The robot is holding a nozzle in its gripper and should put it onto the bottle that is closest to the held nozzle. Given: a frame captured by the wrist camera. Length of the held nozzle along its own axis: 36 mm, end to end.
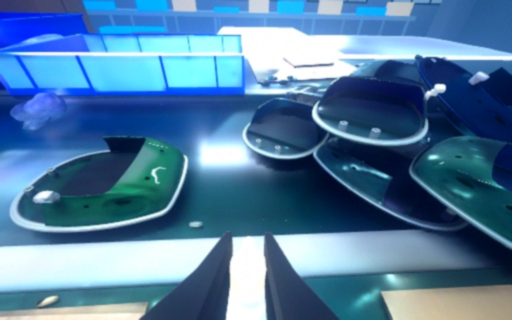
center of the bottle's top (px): (251, 297)
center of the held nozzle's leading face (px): (247, 283)
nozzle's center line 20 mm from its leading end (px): (247, 261)
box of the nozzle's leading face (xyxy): [230, 266, 265, 303]
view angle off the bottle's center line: 18°
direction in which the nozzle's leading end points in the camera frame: [-0.01, 0.83, 0.57]
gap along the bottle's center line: 11.7 mm
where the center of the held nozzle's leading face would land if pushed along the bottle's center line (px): (248, 293)
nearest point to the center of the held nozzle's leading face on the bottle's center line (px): (251, 288)
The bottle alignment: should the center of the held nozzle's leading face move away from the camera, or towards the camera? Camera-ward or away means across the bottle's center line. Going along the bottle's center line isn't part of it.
towards
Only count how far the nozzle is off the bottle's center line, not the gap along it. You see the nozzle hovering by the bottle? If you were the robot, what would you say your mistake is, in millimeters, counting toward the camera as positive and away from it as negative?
-2.1 mm
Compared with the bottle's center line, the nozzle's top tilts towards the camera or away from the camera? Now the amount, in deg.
3° away
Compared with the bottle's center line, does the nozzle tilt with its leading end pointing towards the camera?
yes
